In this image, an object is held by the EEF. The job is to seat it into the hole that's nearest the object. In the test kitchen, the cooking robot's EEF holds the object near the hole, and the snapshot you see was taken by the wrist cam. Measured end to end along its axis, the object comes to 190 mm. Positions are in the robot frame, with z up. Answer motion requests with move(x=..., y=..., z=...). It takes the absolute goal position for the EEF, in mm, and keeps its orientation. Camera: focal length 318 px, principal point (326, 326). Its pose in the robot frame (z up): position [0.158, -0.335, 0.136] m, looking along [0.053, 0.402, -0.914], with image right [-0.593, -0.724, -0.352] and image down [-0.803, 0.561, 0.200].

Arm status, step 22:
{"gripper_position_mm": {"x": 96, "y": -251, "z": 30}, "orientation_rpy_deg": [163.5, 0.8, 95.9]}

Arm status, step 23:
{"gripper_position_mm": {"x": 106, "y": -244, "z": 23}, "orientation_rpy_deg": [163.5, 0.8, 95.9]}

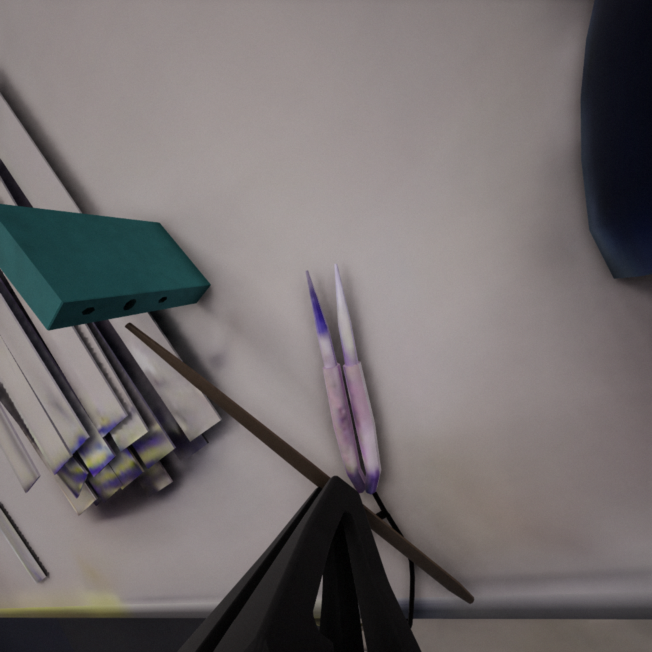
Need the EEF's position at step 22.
{"x": 96, "y": -251, "z": 30}

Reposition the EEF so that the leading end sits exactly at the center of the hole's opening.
move(x=113, y=-248, z=20)

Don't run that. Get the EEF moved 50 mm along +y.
move(x=106, y=-194, z=23)
